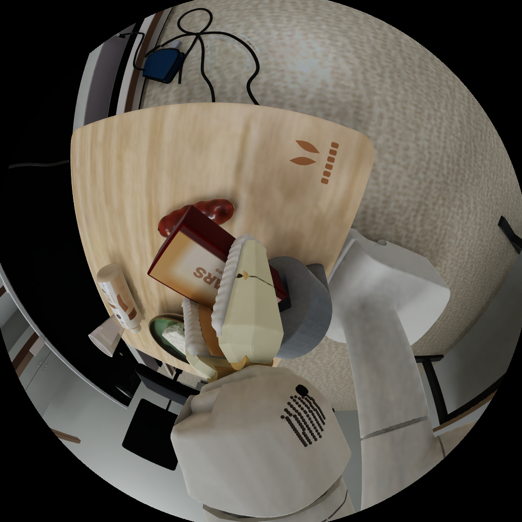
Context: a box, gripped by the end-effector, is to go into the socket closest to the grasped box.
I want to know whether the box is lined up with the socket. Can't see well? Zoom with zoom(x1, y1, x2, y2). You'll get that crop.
zoom(120, 170, 340, 390)
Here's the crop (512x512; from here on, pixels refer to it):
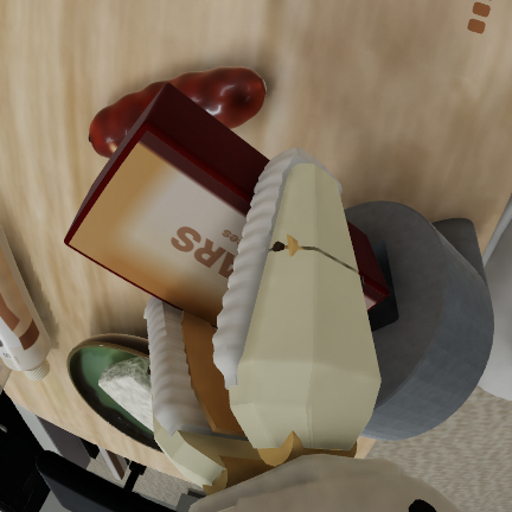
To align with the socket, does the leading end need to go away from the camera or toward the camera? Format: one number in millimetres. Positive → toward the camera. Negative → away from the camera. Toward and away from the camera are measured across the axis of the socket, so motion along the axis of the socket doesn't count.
0
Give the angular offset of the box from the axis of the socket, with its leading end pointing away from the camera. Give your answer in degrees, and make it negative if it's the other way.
-5
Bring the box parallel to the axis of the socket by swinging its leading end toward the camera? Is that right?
No
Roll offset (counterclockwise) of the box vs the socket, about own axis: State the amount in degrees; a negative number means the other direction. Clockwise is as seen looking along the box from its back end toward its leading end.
+12
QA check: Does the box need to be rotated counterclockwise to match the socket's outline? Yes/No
No
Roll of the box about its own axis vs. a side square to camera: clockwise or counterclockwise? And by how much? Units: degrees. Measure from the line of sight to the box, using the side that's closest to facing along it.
Clockwise, 31 deg
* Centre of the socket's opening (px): (337, 304)
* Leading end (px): (332, 301)
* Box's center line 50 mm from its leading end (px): (250, 251)
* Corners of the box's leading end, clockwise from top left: (285, 305), (368, 235), (392, 294), (295, 367)
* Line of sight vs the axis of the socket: 47 deg
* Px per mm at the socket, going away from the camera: 1.4
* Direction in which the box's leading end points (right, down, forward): [0.69, 0.53, 0.50]
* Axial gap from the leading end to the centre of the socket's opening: 3 mm
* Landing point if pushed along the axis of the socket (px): (336, 303)
